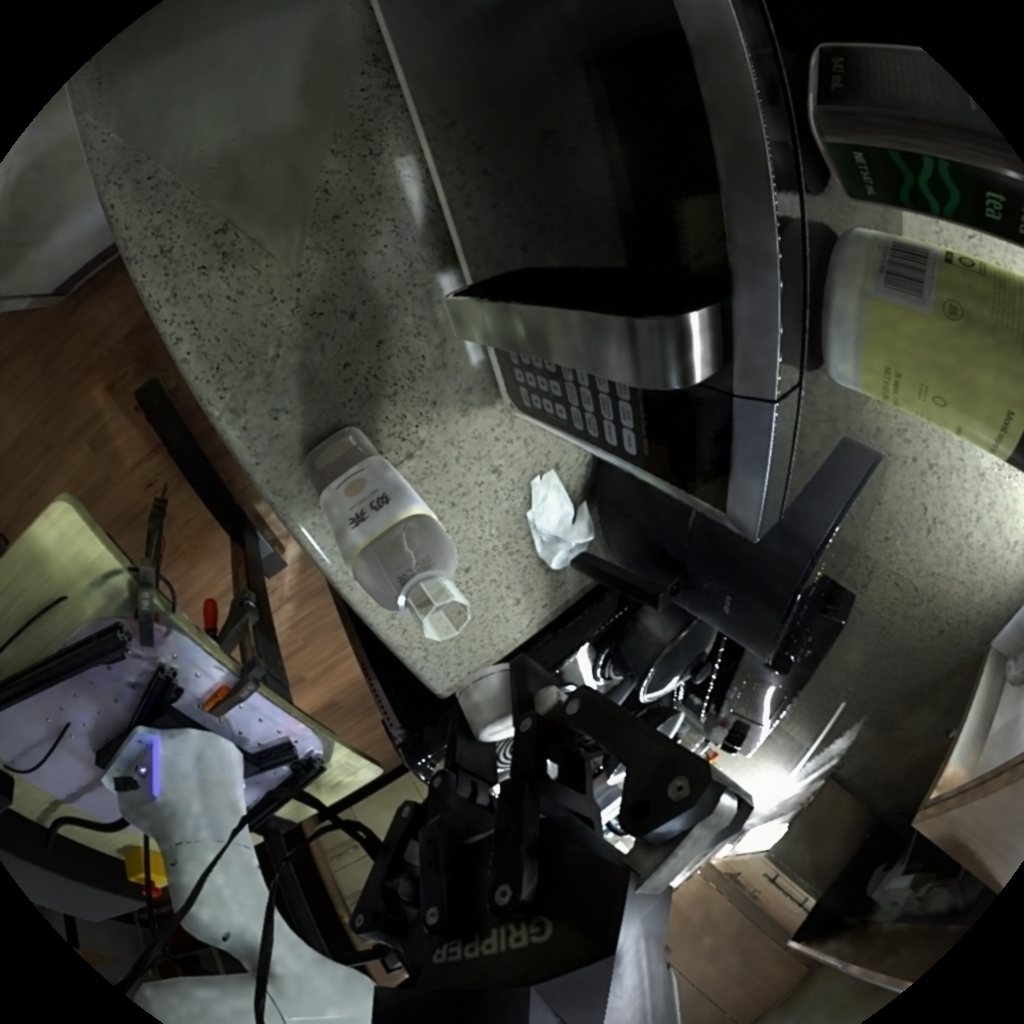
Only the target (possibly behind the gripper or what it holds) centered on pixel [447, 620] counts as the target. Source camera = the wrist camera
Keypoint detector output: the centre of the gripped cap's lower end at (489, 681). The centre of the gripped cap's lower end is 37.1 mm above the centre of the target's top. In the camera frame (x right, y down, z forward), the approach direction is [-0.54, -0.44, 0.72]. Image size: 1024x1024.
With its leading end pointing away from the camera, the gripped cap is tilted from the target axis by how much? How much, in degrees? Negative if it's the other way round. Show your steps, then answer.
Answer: If it were straight, the gripped cap would be seen about 59° from end-on
It's seen about 65° from end-on
Its back end leans 65 - 59 = 6° away from the camera, so its leading end points toward the camera
=> -6
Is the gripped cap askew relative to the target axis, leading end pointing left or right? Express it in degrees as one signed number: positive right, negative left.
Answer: 11
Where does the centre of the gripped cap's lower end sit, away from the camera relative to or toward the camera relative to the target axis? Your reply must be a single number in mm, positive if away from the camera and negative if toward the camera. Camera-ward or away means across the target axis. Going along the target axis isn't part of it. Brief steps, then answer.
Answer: Leading end at (489, 681), target at (447, 620)
Gap along the axis ≈ 37.1 mm
Pushed straight on, it lands at (450, 628)
Its miss has a component of 8.7 px away from the camera
Scale that way ≈ 1.36 px/mm
Offset = 8.7 / 1.36 = 6.4 mm
=> 6.4
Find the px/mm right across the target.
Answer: 2.1
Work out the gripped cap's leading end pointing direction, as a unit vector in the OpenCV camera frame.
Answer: [-0.40, -0.60, 0.69]
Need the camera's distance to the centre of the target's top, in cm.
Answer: 20.4 cm
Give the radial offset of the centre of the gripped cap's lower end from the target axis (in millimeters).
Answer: 6.4 mm
